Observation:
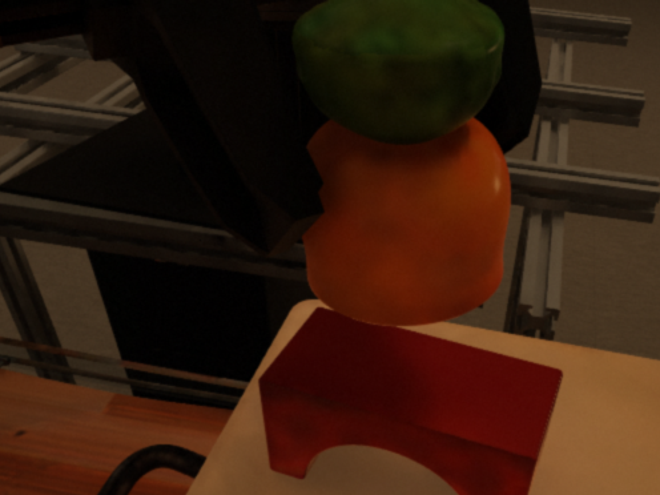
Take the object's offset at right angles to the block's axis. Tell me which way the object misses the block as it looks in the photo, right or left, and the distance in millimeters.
Left, 3 millimeters

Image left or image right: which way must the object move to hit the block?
Image right

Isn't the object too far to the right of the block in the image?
No

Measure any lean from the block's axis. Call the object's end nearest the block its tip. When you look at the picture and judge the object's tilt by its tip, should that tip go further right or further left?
The tip should go further left.

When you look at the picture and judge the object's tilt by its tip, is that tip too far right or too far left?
The tip is too far right.
